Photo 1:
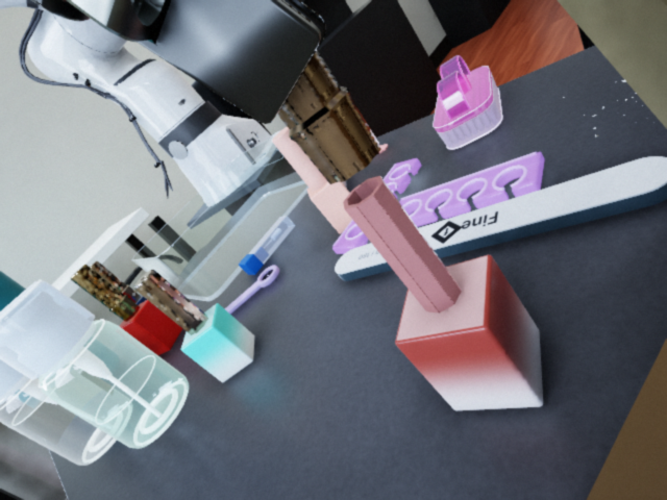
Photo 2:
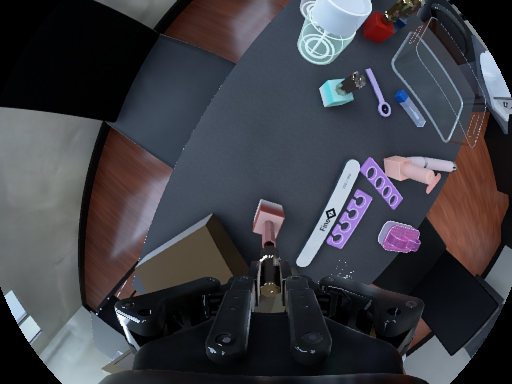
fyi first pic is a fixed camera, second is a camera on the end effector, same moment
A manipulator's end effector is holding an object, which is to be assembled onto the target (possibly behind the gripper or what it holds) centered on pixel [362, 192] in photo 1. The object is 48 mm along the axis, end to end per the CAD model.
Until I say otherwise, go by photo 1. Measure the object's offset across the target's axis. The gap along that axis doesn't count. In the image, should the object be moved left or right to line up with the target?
Left
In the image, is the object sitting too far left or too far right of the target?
Right
